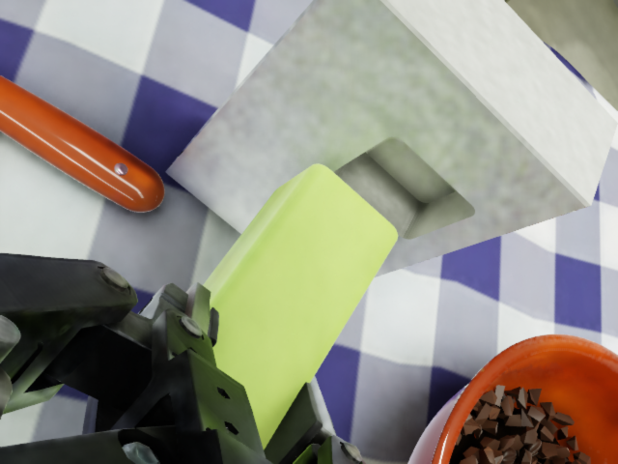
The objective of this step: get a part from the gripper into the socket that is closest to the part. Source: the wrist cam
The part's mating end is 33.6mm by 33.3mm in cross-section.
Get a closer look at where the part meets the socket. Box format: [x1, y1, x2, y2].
[210, 70, 590, 450]
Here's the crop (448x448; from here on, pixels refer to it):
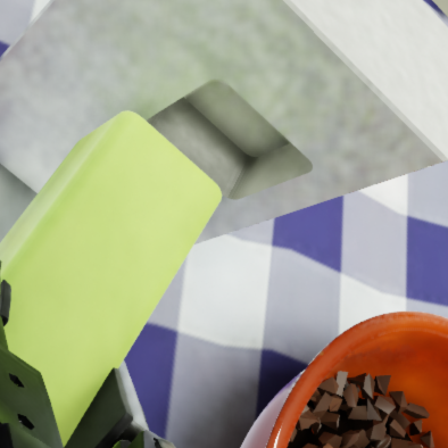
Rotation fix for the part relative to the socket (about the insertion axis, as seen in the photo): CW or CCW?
CW
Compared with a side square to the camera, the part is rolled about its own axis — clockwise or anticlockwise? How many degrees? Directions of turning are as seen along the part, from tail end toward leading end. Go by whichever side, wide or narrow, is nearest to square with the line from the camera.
Clockwise, 14°
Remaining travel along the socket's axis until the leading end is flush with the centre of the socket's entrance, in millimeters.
9.5 mm
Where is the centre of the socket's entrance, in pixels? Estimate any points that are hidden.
(225, 144)
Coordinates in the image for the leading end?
(150, 162)
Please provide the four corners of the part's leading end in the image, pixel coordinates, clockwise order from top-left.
(80, 138), (131, 102), (229, 190), (166, 212)
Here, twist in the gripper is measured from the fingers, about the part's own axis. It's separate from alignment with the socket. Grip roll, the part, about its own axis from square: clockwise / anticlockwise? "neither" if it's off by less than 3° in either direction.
neither
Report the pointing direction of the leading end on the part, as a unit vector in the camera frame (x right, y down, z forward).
[0.52, -0.75, 0.41]
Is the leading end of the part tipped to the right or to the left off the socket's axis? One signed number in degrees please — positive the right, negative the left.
+3
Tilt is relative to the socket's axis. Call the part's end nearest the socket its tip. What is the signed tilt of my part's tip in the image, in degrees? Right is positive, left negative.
3°
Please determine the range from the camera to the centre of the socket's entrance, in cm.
18.9 cm
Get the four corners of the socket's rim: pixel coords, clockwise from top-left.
(141, 123), (217, 74), (318, 168), (231, 202)
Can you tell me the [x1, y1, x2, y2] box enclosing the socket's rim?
[141, 74, 318, 202]
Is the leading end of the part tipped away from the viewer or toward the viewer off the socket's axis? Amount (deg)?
Toward, 5°
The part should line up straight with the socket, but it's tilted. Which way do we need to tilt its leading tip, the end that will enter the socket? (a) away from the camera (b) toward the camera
a
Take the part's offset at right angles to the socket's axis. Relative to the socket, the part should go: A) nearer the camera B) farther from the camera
A
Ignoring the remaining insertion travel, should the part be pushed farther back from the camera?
No.
